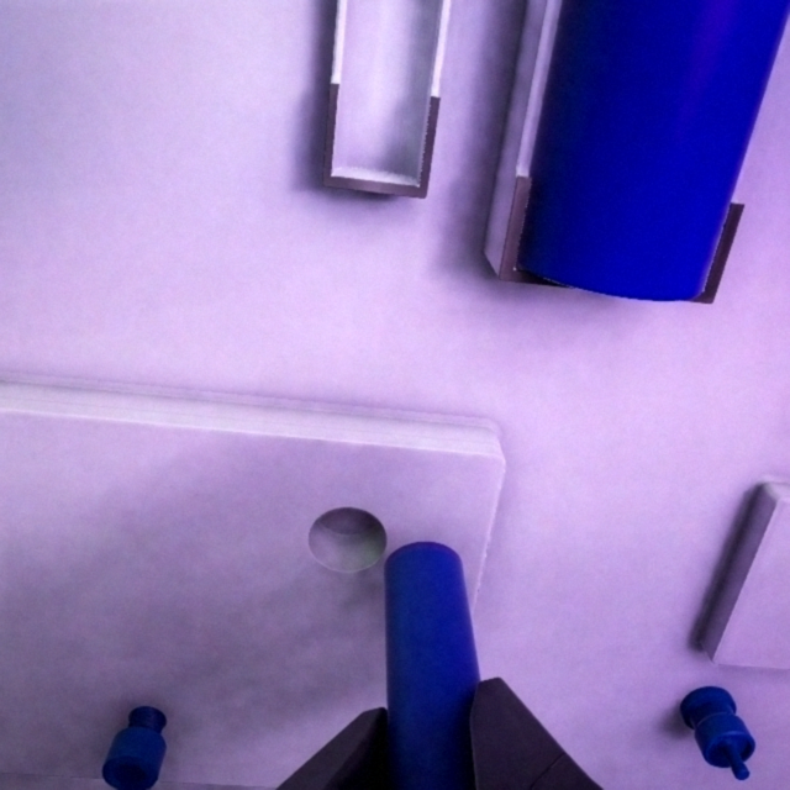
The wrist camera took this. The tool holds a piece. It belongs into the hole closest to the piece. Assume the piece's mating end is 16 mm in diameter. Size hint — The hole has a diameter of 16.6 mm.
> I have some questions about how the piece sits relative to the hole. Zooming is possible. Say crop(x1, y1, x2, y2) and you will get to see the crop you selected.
crop(180, 350, 620, 790)
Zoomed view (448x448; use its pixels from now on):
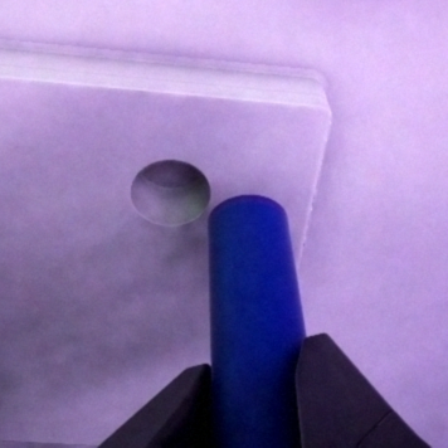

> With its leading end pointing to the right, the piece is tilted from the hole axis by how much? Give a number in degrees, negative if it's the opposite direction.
-0.1

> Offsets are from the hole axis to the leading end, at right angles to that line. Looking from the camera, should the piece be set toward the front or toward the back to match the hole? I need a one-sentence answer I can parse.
It should be set toward the back.

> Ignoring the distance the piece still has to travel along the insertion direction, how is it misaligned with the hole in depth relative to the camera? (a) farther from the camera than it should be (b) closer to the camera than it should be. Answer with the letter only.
b

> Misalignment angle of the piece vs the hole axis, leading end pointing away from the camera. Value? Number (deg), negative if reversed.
-7.9

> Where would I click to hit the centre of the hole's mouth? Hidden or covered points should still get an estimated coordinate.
[170, 194]

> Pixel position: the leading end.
[247, 222]

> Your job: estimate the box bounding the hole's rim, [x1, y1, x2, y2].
[131, 160, 209, 225]

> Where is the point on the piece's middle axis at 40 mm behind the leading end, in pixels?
[265, 422]

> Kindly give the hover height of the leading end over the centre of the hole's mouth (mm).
12.6 mm
